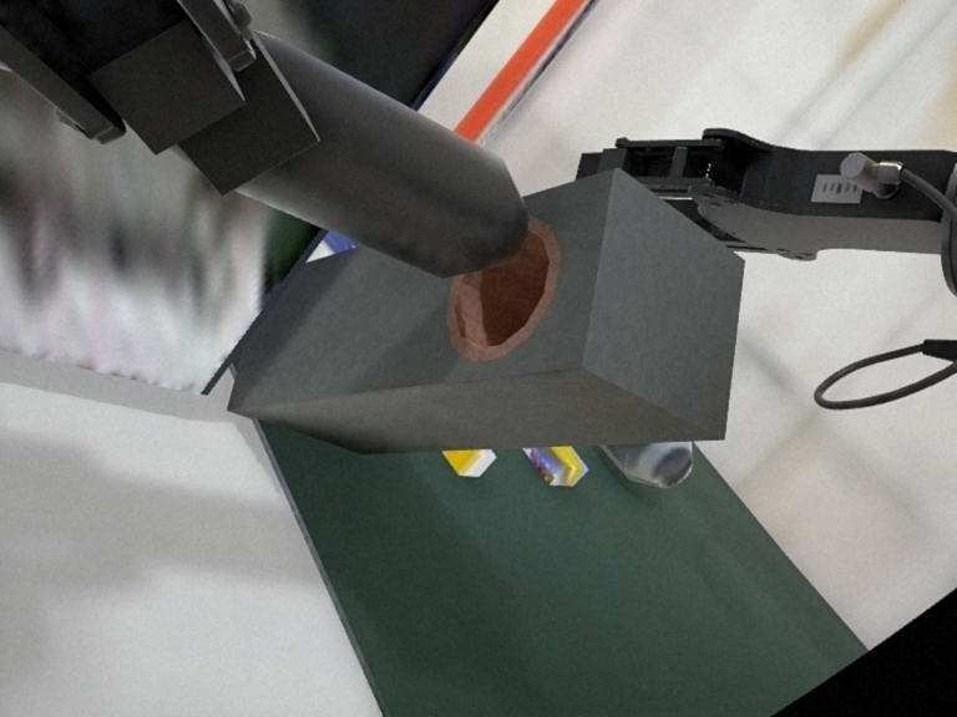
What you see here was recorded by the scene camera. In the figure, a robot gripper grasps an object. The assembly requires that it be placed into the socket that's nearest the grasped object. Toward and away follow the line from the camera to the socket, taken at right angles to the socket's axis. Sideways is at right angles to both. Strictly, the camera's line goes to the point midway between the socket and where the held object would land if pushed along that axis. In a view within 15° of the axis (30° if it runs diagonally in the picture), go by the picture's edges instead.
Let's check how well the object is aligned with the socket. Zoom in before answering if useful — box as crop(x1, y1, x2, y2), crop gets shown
crop(230, 20, 660, 450)
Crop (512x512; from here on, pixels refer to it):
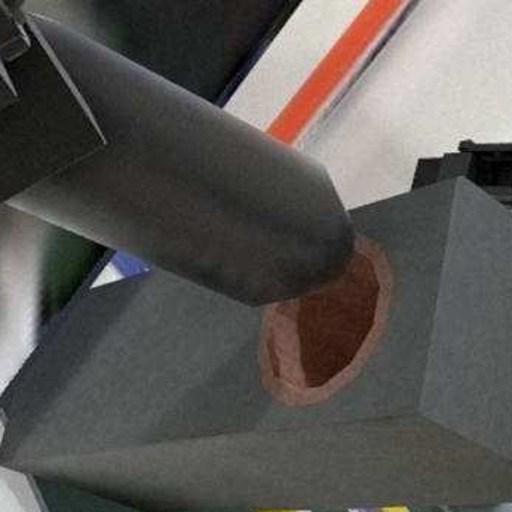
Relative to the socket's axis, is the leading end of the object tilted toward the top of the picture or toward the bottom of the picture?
Up
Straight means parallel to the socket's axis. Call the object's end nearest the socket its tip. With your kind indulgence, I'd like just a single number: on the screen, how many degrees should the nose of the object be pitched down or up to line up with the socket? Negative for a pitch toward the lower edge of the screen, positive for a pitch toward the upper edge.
-4.2°
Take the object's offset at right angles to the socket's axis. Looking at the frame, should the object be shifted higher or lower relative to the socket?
Lower
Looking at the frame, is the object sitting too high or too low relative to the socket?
Too high
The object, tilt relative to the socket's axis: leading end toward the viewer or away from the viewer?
Away
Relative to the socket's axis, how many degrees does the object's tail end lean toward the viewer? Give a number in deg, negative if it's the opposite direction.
+4.9
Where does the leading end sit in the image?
x=322, y=251
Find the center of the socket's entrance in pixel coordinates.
x=321, y=318
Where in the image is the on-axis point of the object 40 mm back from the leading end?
x=110, y=151
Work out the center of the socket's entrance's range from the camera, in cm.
18.3 cm
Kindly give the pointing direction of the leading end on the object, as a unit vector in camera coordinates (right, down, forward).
[0.70, 0.24, 0.67]
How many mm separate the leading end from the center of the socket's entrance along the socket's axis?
7 mm
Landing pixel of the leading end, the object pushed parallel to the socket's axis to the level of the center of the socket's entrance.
x=352, y=269
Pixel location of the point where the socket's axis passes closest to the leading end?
x=290, y=301
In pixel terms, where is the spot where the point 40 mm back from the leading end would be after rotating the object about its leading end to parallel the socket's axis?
x=110, y=125
